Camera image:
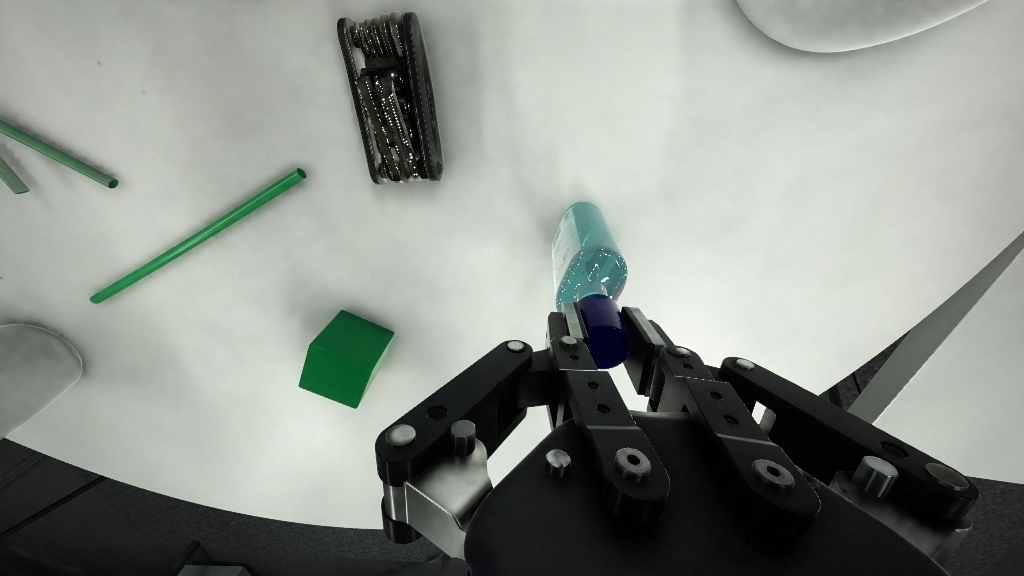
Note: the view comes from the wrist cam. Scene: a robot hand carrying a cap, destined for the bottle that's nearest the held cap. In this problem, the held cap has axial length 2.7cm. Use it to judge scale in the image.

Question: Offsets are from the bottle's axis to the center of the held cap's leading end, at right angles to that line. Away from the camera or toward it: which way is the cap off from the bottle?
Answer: away
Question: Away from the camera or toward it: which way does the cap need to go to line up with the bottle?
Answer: toward
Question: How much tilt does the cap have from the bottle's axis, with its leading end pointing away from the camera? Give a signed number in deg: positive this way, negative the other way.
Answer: 0
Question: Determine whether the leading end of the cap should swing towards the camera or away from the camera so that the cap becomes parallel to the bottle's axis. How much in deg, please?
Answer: 0°
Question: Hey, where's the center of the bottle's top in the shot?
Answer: (591, 294)
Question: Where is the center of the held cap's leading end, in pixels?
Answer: (595, 313)
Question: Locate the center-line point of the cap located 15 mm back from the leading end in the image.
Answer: (599, 332)
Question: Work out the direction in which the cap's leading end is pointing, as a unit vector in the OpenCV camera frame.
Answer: [0.08, -0.49, 0.87]
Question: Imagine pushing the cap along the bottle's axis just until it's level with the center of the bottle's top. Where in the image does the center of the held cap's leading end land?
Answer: (591, 297)
